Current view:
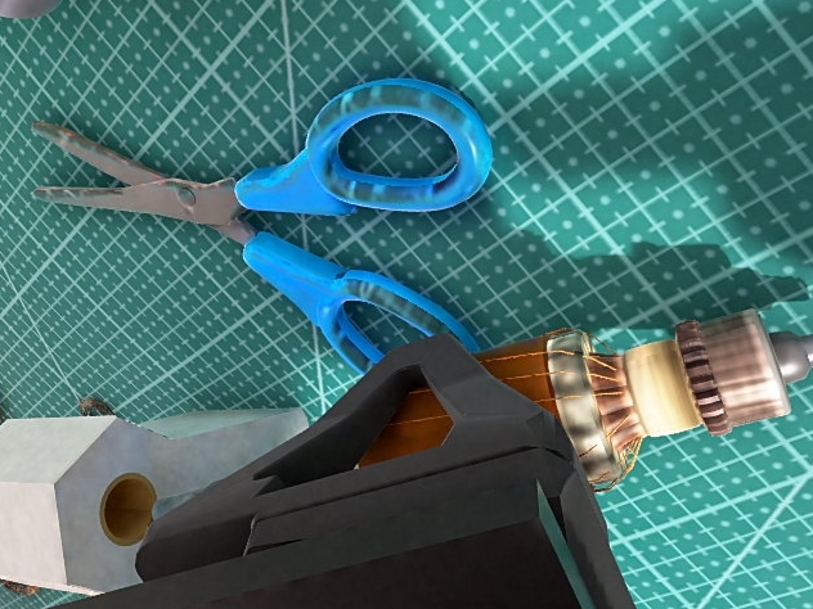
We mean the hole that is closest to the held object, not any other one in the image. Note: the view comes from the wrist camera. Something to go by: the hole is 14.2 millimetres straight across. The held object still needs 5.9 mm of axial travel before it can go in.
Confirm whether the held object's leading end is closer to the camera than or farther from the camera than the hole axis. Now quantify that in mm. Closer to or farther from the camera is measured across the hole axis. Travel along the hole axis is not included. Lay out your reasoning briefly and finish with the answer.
Leading end at (157, 513), hole at (129, 509)
Gap along the axis ≈ 5.9 mm
Pushed straight in, it lands at (141, 512)
Its miss has a component of 12.9 px farther from the camera
Scale that way ≈ 3.34 px/mm
Offset = 12.9 / 3.34 = 3.9 mm
Answer: 3.9 mm farther
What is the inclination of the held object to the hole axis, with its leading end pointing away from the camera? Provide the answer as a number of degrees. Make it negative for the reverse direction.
-14
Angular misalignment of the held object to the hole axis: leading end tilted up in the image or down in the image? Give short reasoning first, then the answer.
Leading end at (157, 513)
50 mm back along its center line: (344, 466)
If it were straight, that would be at (315, 524)
The difference has a component of 60.3 px up in the image
At about 4.87 px/mm, that's 60.3 / 4.87 = 12.4 mm
Its rear end leans asin(12.4 / 50) = 14° that way, so its leading end points down in the image
Answer: Down
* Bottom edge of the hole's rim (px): (125, 540)
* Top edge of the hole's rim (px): (133, 478)
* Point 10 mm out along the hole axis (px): (156, 510)
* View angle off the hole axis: 38°
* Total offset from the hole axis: 3.9 mm
